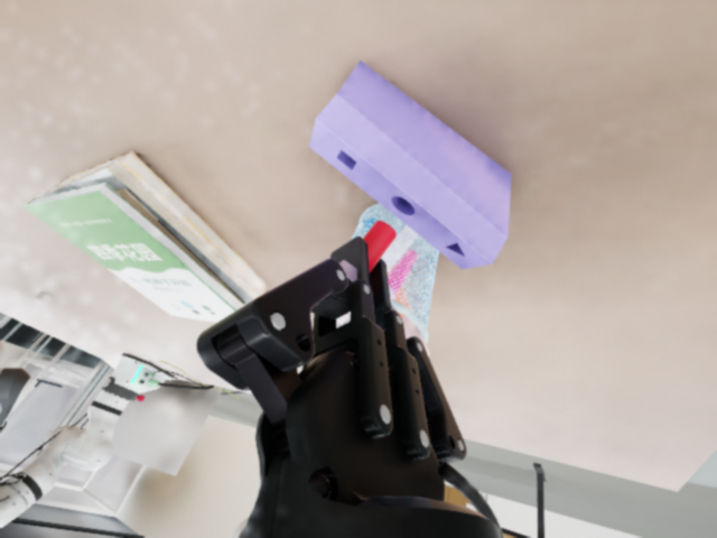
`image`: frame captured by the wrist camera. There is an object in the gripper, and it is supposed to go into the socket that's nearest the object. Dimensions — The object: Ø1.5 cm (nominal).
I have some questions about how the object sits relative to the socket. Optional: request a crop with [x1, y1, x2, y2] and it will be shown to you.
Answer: [330, 190, 450, 310]
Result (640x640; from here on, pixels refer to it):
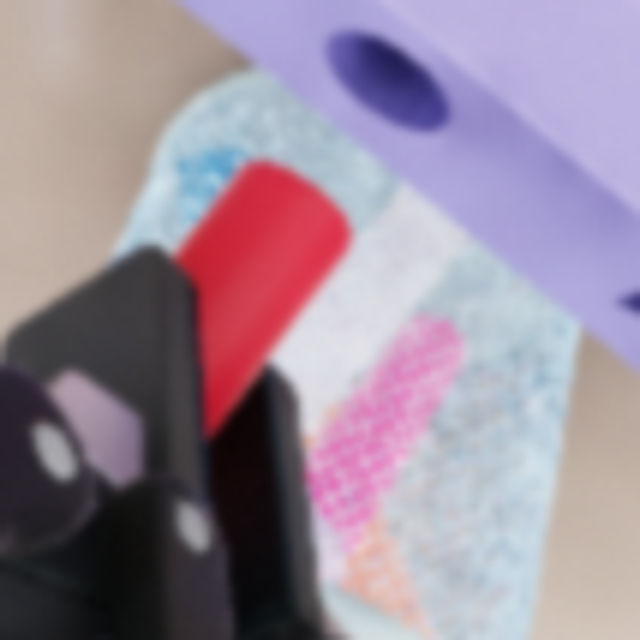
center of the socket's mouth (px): (386, 82)
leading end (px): (301, 198)
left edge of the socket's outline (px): (326, 39)
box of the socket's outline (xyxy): [325, 31, 450, 131]
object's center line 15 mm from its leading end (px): (222, 304)
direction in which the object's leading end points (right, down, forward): [0.59, -0.79, 0.19]
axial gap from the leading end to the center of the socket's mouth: 18.1 mm
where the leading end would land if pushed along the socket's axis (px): (388, 75)
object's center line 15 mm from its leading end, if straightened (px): (227, 304)
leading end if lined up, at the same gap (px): (301, 204)

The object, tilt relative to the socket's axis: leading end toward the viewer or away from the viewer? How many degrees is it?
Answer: toward, 3 deg
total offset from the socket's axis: 1.7 mm
